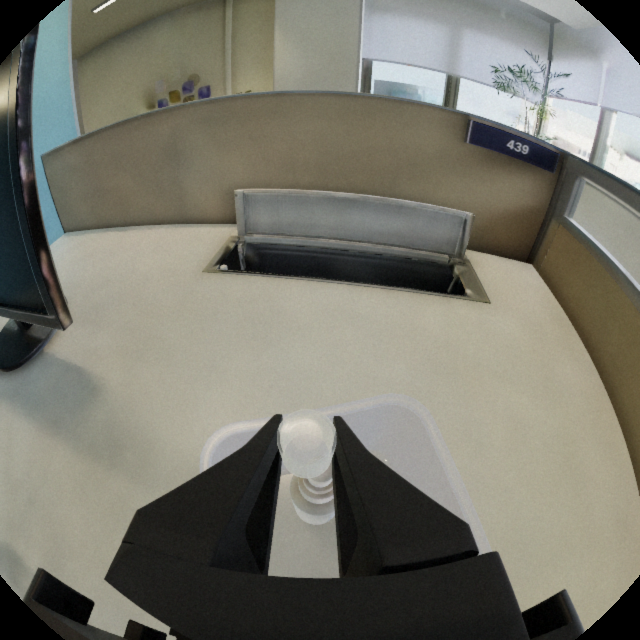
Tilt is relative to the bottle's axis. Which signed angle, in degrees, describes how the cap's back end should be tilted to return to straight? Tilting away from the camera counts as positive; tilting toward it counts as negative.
+4°
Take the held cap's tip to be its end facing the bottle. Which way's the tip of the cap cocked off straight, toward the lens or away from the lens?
Away
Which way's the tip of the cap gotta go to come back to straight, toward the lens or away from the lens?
Toward
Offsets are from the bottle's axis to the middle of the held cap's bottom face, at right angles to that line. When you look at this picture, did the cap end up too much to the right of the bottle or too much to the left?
left
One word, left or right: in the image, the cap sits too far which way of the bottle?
left
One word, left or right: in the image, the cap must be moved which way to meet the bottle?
right
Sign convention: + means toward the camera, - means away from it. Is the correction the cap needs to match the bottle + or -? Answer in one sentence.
The correction is +.
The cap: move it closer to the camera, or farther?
Closer
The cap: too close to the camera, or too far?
Too far
